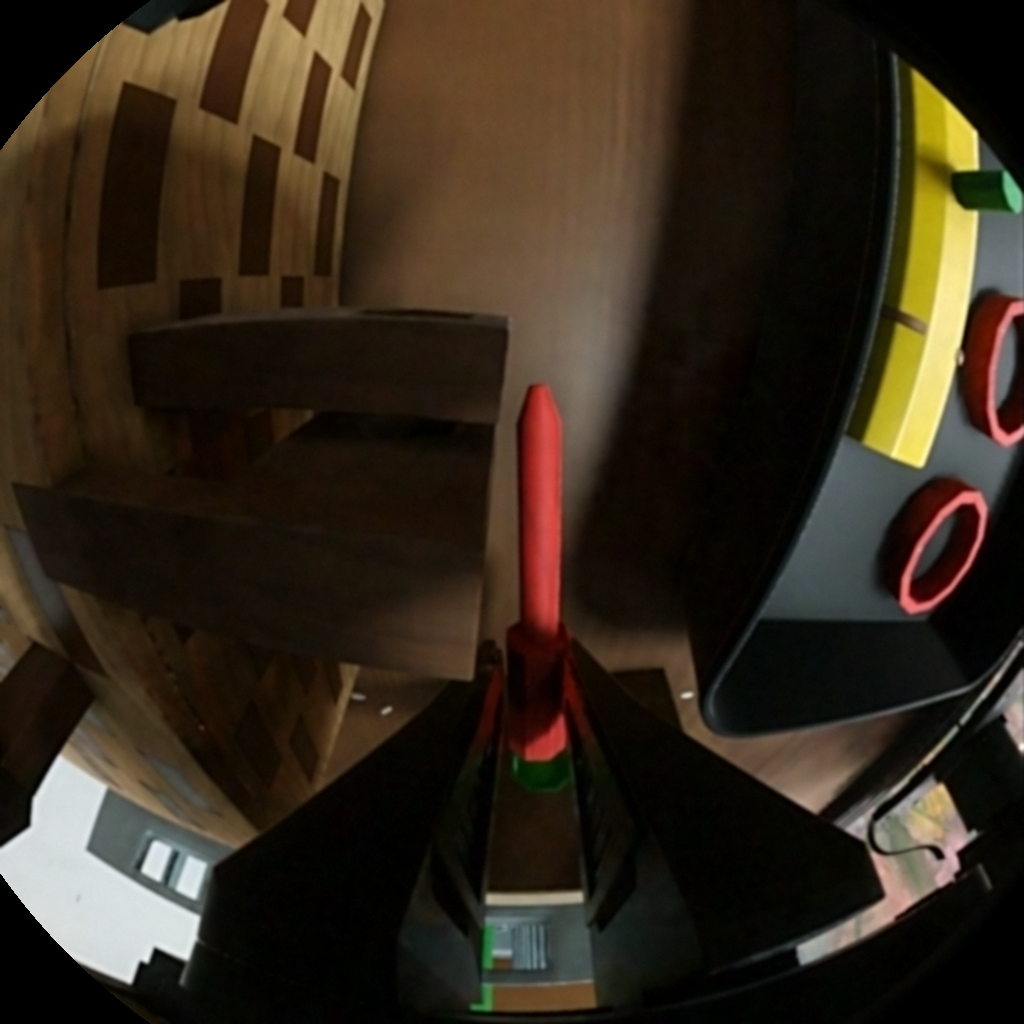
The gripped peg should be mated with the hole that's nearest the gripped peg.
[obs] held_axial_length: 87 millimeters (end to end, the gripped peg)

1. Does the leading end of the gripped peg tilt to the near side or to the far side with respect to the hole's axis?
near side
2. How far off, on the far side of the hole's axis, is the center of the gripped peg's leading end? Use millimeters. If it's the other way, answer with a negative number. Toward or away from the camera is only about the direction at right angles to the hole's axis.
-0.2
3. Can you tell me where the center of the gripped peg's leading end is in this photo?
(536, 741)
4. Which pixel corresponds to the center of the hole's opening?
(543, 763)
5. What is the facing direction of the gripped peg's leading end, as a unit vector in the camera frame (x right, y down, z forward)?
[0.02, 0.95, 0.32]
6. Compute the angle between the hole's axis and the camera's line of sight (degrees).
28°
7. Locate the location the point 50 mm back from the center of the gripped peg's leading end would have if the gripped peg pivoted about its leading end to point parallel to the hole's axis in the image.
(539, 599)
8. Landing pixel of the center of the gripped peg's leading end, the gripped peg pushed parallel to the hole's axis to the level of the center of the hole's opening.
(536, 764)
